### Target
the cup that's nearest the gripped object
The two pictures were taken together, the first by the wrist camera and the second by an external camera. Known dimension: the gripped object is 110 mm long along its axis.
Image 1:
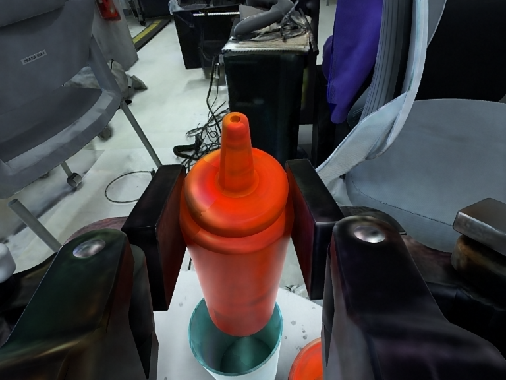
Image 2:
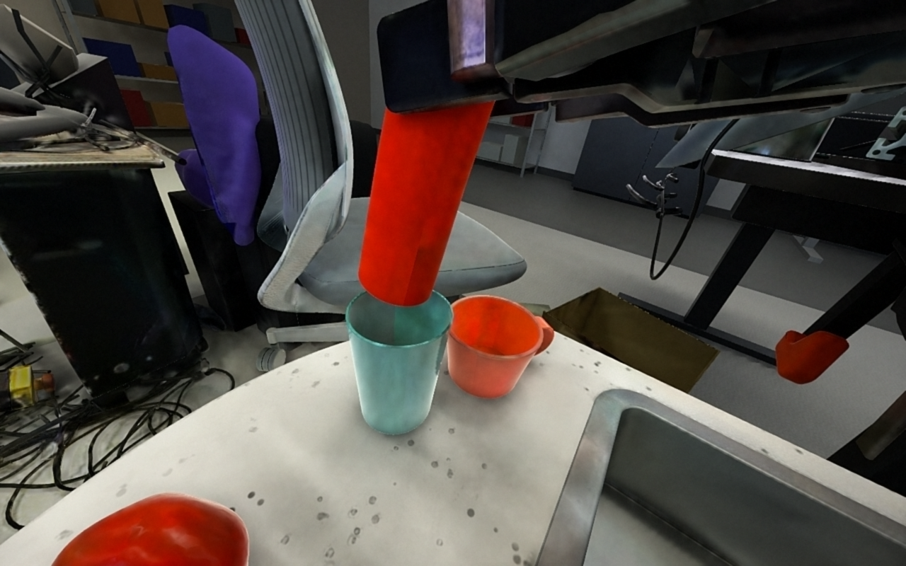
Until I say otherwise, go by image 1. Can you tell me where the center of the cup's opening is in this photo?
(235, 323)
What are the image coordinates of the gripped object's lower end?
(241, 300)
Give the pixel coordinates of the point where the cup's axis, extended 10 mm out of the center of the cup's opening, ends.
(232, 314)
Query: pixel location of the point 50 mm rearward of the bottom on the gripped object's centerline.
(242, 262)
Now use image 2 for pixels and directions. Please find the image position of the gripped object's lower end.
(395, 282)
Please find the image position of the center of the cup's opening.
(401, 310)
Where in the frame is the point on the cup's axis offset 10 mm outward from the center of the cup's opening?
(402, 292)
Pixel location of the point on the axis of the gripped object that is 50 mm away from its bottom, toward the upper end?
(432, 177)
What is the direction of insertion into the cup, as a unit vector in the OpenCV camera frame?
[-0.12, 0.85, 0.52]
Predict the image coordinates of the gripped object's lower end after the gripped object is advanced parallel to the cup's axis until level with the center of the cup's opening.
(395, 300)
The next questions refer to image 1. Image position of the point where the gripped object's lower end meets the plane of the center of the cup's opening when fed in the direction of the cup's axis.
(243, 309)
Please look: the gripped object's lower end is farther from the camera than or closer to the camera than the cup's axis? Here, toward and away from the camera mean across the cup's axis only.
Farther
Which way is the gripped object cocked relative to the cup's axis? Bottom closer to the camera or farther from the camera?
Farther
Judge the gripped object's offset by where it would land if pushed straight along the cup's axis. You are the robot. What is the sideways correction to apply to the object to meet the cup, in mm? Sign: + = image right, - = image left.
-5.7 mm
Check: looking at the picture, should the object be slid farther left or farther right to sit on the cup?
Farther left
